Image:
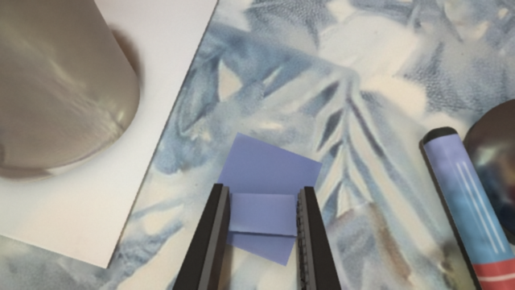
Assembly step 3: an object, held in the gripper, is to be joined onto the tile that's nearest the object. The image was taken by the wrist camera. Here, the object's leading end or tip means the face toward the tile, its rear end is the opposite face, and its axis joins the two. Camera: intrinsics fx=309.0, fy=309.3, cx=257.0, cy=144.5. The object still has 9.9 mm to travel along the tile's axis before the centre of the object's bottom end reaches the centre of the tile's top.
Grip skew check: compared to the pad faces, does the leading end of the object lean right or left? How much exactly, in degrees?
Unclear from this view: somewhere between 7 deg left and 35 deg right. I'd look again from closer, or from another side.
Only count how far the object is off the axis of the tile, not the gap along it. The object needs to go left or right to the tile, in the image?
Left
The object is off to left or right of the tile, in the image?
Right
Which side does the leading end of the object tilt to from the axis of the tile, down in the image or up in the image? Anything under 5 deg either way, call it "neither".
neither
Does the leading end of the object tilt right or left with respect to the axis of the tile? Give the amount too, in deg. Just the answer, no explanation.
0 deg
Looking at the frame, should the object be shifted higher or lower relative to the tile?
Higher
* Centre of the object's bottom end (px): [263, 214]
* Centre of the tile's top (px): [261, 194]
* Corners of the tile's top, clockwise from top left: [237, 132], [323, 160], [290, 268], [195, 231]
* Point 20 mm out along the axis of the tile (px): [260, 186]
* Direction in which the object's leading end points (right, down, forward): [0.04, 0.33, 0.94]
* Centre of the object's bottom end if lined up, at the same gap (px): [261, 191]
